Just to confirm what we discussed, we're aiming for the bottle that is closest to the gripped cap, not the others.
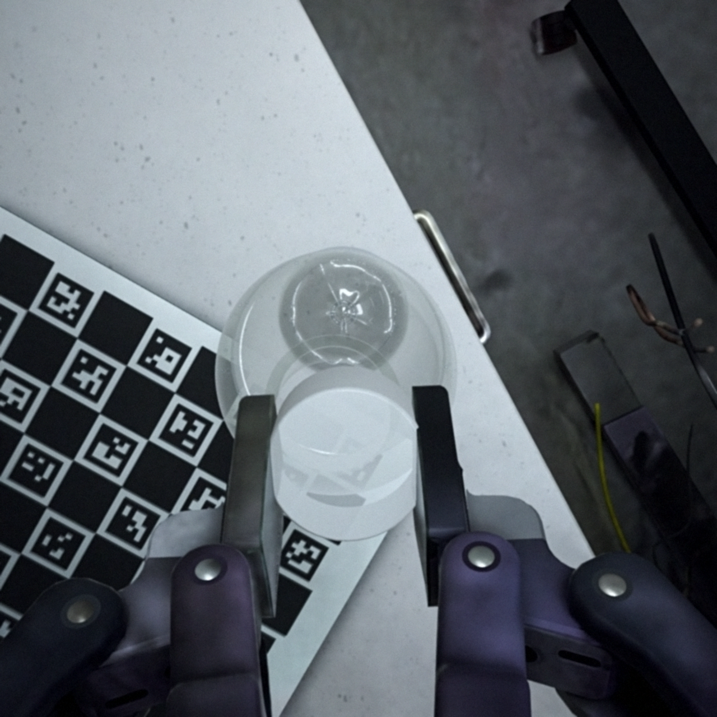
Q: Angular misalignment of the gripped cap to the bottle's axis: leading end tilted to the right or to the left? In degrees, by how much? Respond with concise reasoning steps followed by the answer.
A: Leading end at (347, 437)
10 mm back along its center line: (347, 453)
If it were straight, that would be at (347, 449)
The difference has a component of 0.0 px to the left
At about 5.27 px/mm, that's 0.0 / 5.27 = 0.0 mm
Its back end leans asin(0.0 / 10) = 0° that way
Answer: 0°

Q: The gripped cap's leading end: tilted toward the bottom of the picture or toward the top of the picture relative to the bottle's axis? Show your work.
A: Leading end at (347, 437)
10 mm back along its center line: (347, 453)
If it were straight, that would be at (347, 449)
The difference has a component of 3.7 px toward the bottom of the picture
At about 5.14 px/mm, that's 3.7 / 5.14 = 0.7 mm
Its back end leans asin(0.7 / 10) = 4° that way, so its leading end points toward the top of the picture
Answer: up

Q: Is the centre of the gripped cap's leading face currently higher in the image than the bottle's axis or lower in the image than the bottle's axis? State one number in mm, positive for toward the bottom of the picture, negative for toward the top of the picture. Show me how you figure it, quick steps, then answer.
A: Leading end at (347, 437), bottle at (333, 404)
Gap along the axis ≈ 32.7 mm
Pushed straight on, it lands at (348, 406)
Its miss has a component of 2.6 px toward the bottom of the picture
Scale that way ≈ 4.12 px/mm
Offset = 2.6 / 4.12 = 0.6 mm
Answer: 0.6
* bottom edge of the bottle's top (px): (333, 472)
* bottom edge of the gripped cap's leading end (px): (347, 507)
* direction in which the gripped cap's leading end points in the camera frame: [-0.01, -0.20, 0.98]
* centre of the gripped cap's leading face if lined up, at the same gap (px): (329, 434)
